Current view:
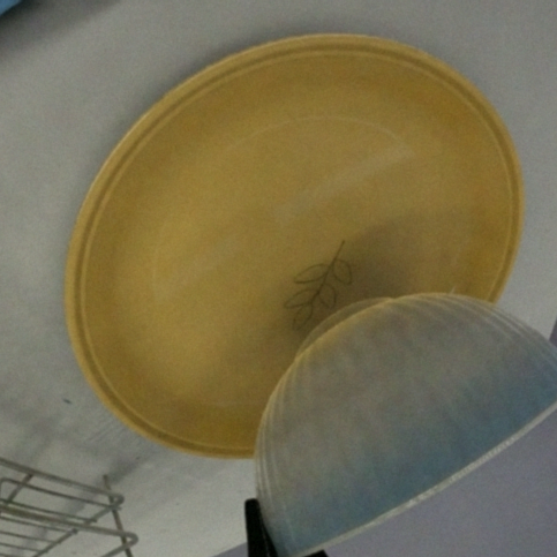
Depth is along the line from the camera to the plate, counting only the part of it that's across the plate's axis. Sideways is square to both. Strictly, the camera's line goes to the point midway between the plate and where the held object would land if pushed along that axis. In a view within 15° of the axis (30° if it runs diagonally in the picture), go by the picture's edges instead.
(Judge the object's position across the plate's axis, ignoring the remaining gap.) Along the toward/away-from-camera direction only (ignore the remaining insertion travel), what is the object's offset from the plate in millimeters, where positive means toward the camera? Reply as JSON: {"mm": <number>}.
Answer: {"mm": -8}
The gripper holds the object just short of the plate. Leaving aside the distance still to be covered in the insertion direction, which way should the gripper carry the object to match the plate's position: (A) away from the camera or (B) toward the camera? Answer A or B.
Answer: B
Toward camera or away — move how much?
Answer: 8 mm toward the camera.
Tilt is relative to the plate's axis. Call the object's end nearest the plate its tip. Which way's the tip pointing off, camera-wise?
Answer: Toward the camera.
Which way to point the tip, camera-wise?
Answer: Away from the camera.
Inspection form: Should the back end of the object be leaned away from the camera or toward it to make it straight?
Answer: The back end should be leaned 10° toward the camera.
